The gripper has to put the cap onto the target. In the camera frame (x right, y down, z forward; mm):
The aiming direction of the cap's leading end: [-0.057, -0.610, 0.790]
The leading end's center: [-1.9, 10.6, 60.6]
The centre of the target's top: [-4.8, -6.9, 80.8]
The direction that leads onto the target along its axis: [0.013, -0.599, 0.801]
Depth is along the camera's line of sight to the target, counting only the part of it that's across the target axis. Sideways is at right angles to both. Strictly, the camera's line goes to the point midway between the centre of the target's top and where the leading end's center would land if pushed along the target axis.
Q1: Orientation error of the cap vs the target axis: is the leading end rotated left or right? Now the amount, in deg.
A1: Left, 4°
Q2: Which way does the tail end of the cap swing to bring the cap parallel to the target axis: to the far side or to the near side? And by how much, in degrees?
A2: Near side, 1°
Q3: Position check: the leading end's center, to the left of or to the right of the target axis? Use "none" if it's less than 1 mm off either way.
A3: Right
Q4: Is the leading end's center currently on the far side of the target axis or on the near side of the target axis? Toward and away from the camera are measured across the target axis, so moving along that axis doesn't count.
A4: Far side
